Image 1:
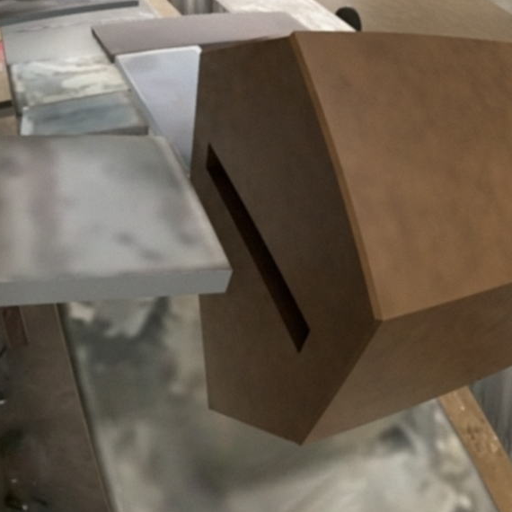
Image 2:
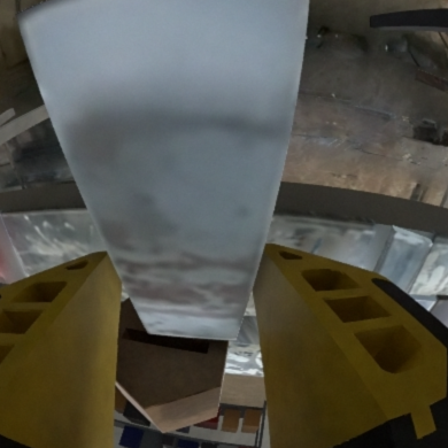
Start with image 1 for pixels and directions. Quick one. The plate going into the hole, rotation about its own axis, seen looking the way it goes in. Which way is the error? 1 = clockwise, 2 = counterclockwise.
2
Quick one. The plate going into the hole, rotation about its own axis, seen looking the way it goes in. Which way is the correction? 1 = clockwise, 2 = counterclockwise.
1
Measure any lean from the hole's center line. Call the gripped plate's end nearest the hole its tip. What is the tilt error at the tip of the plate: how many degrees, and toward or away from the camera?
5° away from the camera
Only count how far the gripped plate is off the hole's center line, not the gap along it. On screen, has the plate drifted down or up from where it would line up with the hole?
Up
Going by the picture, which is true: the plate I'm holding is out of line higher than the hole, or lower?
higher
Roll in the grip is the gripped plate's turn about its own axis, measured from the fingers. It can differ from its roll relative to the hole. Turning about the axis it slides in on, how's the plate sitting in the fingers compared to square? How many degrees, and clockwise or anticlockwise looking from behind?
7 degrees clockwise
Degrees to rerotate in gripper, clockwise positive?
-7°
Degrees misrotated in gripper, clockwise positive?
+7°
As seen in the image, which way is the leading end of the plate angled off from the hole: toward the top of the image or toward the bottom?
bottom
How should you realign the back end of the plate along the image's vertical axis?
Tilt it down
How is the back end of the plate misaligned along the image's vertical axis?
Tilted up
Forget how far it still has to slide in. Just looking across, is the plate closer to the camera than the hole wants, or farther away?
farther away
